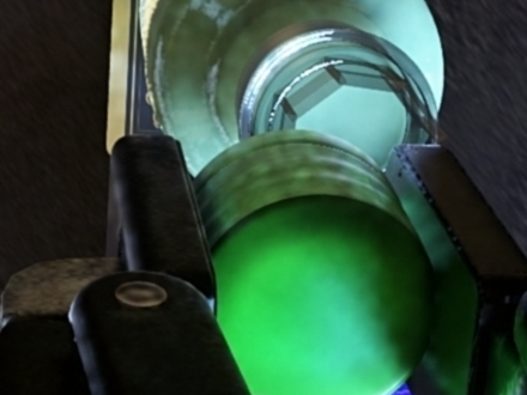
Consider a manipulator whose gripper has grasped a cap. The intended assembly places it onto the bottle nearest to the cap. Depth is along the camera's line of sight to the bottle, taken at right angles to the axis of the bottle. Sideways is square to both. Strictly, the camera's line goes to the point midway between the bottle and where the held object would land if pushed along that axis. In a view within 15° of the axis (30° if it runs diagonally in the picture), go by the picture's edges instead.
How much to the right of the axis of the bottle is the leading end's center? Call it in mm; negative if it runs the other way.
-11.7

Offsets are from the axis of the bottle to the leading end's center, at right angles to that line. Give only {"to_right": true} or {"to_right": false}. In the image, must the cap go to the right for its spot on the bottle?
{"to_right": true}

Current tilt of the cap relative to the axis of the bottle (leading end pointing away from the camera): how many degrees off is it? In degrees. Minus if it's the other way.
-9.9

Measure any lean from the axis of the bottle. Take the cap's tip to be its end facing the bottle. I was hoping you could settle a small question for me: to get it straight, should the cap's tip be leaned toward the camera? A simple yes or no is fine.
No

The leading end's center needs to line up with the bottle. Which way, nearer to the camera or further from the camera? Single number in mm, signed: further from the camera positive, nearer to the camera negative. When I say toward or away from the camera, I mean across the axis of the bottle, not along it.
-1.3

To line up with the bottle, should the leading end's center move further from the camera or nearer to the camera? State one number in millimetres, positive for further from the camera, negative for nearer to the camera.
-1.3
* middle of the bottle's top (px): x=361, y=158
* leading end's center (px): x=287, y=236
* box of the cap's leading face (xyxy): [172, 128, 402, 340]
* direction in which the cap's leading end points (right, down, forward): [-0.05, -0.25, 0.97]
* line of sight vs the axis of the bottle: 15.1 deg
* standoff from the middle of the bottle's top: 8.3 mm
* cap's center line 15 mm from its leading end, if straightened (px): x=304, y=275
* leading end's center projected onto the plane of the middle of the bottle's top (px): x=279, y=217
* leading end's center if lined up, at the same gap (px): x=373, y=174
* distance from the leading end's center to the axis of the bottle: 11.8 mm
